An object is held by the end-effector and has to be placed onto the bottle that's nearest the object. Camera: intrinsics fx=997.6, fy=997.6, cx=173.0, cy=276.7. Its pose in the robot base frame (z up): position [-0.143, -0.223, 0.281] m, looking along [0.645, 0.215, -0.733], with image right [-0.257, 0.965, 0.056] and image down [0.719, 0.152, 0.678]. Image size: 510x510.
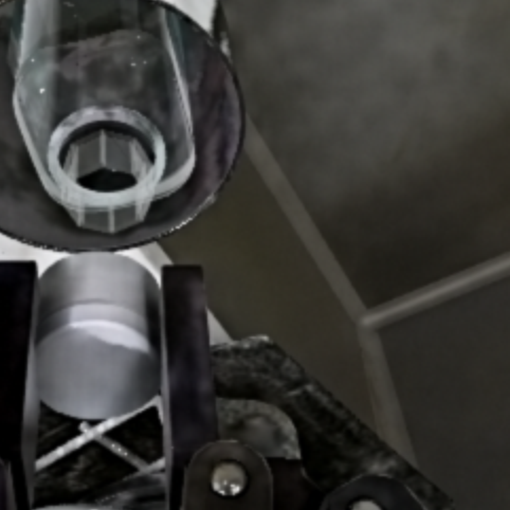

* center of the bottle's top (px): (107, 198)
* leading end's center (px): (97, 299)
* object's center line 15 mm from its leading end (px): (96, 358)
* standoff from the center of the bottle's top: 25.0 mm
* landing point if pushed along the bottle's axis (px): (97, 212)
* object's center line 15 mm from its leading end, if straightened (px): (97, 361)
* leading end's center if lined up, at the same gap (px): (108, 286)
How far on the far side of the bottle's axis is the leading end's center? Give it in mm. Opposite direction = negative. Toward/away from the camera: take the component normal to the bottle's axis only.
3.3
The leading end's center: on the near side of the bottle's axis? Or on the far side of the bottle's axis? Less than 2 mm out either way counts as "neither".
far side
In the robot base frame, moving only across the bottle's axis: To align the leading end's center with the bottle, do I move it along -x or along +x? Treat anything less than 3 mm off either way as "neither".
-x
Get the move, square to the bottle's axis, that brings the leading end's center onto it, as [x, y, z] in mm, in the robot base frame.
[-3.7, 1.2, 0.0]
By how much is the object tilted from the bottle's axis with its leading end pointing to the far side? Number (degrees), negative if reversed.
2
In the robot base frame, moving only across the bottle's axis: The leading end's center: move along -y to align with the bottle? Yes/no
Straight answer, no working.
no
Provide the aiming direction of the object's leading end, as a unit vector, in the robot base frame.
[0.04, 0.02, -1.00]
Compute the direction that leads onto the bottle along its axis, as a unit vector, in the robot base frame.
[0.00, 0.00, -1.00]
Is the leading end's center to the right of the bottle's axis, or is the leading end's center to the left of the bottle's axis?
left
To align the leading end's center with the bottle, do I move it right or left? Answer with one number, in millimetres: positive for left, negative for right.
-2.0
